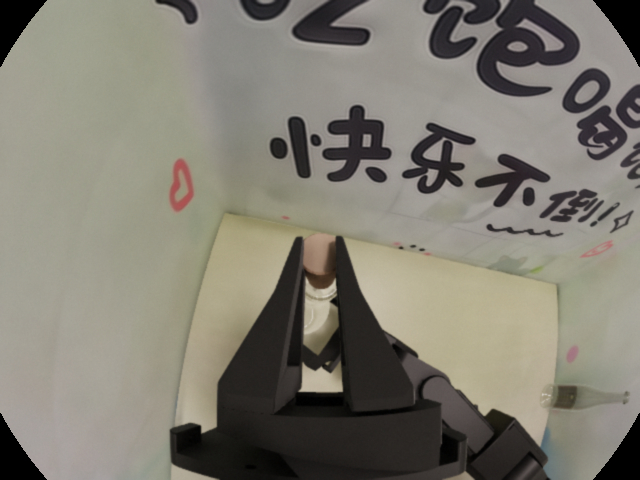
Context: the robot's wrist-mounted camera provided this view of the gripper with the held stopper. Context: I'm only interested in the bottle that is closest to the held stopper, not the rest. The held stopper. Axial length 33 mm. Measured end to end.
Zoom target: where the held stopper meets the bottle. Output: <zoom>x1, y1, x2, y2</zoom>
<zoom>270, 220, 370, 320</zoom>
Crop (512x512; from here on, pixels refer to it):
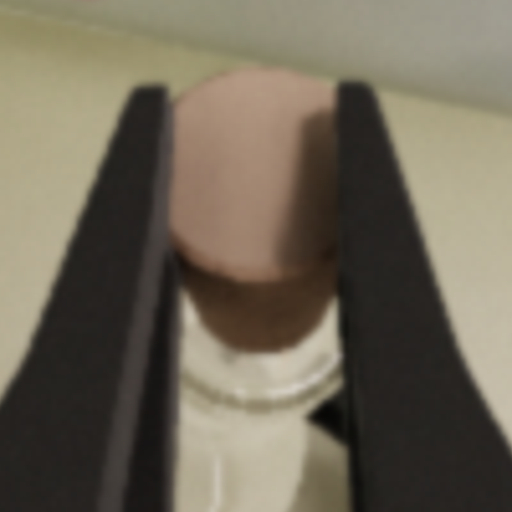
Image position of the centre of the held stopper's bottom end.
[261, 289]
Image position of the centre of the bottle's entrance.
[259, 297]
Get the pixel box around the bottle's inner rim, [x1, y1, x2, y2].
[168, 210, 349, 387]
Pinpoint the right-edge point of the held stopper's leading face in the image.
[332, 288]
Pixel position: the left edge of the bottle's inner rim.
[168, 294]
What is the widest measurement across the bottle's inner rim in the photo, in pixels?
182 px
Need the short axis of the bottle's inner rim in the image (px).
173 px
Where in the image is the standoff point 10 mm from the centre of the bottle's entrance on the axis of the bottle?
[271, 279]
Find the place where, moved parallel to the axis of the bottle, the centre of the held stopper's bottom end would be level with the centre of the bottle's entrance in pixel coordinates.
[258, 294]
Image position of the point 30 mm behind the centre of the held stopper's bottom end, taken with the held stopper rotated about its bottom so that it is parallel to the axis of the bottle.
[302, 224]
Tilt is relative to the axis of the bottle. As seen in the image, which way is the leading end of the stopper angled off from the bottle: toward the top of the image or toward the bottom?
bottom
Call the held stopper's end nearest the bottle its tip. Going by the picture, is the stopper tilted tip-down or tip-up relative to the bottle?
tip-down
